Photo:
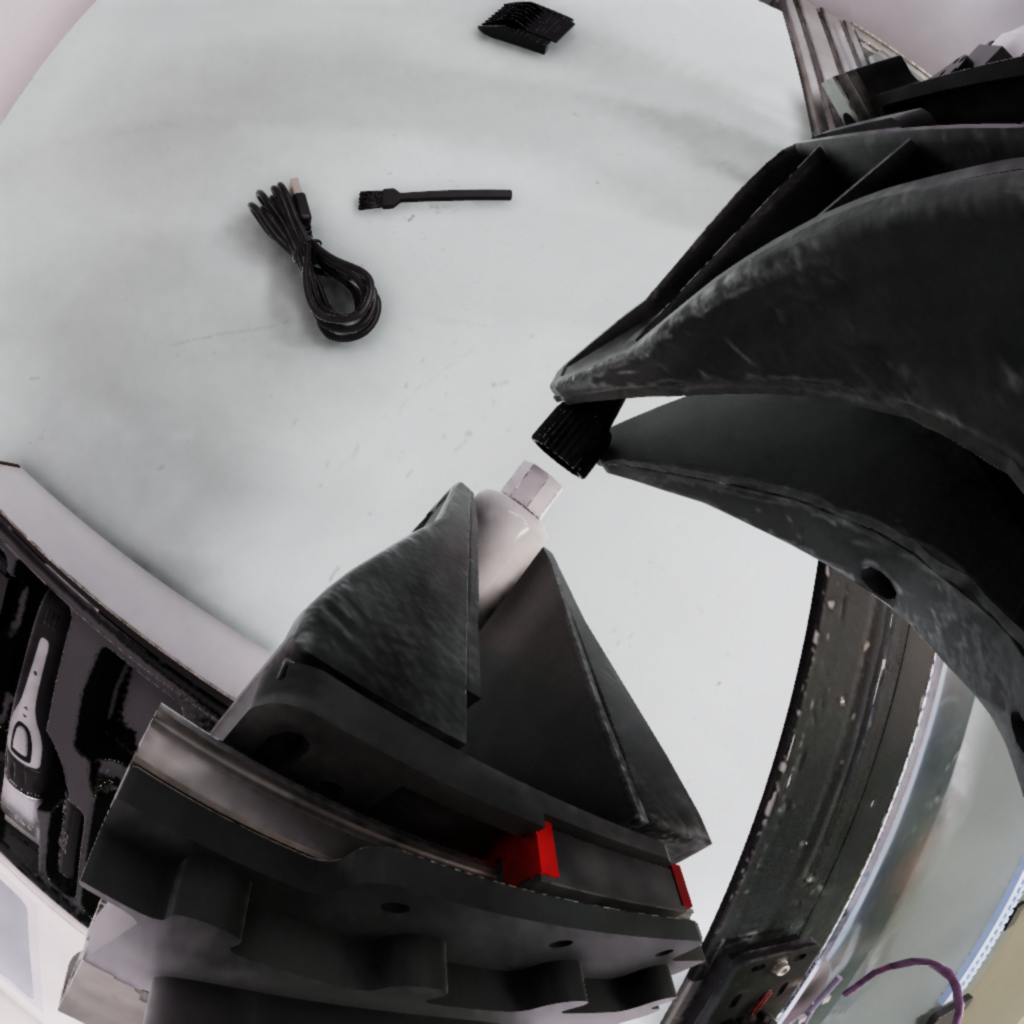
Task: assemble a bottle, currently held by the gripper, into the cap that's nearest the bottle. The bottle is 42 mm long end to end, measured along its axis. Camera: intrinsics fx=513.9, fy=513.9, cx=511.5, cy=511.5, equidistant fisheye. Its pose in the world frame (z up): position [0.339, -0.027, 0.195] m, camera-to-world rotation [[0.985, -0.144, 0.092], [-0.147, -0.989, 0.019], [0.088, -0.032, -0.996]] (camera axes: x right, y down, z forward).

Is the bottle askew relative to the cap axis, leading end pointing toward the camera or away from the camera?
Away
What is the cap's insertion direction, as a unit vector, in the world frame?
[0.72, 0.68, 0.11]
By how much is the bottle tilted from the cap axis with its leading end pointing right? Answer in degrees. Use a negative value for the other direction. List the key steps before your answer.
Leading end at (543,475)
20 mm back along its center line: (493,542)
If it were straight, that would be at (491,540)
The difference has a component of 2.7 px right
At about 4.18 px/mm, that's 2.7 / 4.18 = 0.6 mm
Its back end leans asin(0.6 / 20) = 2° that way, so its leading end points left
Answer: -2
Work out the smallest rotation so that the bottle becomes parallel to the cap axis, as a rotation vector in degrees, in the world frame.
[5, -5, -1]
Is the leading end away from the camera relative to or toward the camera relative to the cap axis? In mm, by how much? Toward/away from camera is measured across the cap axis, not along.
Unclear from this view: somewhere between 0.0 mm and 10.0 mm away. A closer look or another angle would help.
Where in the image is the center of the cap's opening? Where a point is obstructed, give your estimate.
(557,458)
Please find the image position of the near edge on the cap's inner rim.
(559,456)
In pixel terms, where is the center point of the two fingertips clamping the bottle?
(466,556)
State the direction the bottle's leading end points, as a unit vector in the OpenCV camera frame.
[0.60, -0.80, 0.09]
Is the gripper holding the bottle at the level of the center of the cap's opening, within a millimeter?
No
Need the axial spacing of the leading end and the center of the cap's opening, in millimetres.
4.9
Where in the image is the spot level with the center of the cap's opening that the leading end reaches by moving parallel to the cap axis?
(555,459)
